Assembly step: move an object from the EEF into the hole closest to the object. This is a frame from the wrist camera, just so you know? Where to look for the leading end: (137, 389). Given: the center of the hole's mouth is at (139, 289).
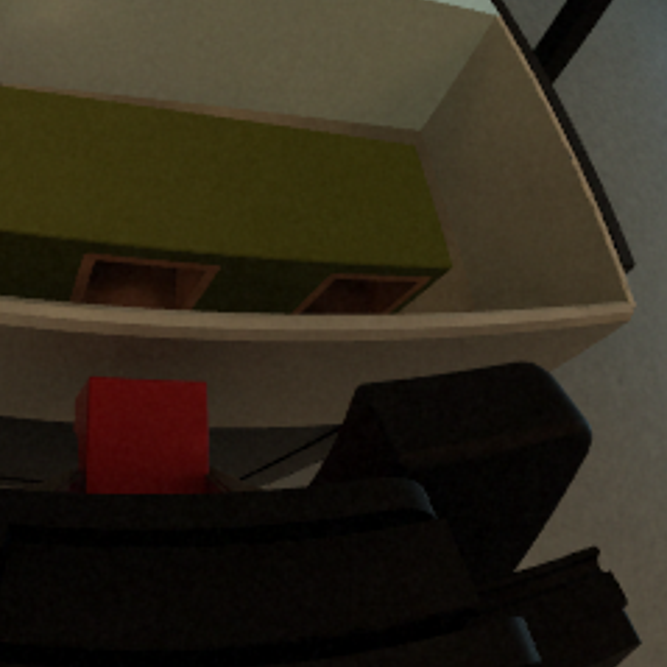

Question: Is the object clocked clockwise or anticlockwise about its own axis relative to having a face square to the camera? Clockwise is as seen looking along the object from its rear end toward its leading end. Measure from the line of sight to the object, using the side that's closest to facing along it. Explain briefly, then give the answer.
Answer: Across its leading end, its midline runs from (81, 386) to (191, 391)
Square to the camera, that would run from (81, 388) to (193, 389)
So it's rolled about 12° clockwise
Answer: clockwise
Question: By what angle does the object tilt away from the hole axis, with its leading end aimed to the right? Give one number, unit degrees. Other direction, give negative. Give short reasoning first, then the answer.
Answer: Leading end at (137, 389)
20 mm back along its center line: (136, 465)
If it were straight, that would be at (136, 464)
The difference has a component of 0.4 px to the left
At about 4.08 px/mm, that's 0.4 / 4.08 = 0.1 mm
Its rear end leans asin(0.1 / 20) = 0° that way
Answer: 0
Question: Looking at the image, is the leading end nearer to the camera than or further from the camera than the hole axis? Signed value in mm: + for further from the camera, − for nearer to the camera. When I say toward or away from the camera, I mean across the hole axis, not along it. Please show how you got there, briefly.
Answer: Leading end at (137, 389), hole at (139, 289)
Gap along the axis ≈ 32.5 mm
Pushed straight in, it lands at (137, 278)
Its miss has a component of 10.3 px nearer to the camera
Scale that way ≈ 1.52 px/mm
Offset = 10.3 / 1.52 = 6.8 mm
Answer: -6.8
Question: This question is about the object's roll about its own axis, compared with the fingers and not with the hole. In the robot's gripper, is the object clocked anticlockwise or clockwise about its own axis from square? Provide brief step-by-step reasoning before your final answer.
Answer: Across its leading end, its midline runs from (81, 386) to (191, 391)
Square in the fingers, that would run from (81, 388) to (193, 389)
So it's rolled about 13° clockwise
Answer: clockwise
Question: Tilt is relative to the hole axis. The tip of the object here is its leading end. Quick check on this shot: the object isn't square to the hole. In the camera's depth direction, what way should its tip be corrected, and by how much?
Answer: Away from the camera, 5°
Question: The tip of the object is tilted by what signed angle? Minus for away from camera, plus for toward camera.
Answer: +5°
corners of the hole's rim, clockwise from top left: (94, 259), (206, 270), (177, 313), (79, 305)
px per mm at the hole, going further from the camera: 1.5
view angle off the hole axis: 64 degrees
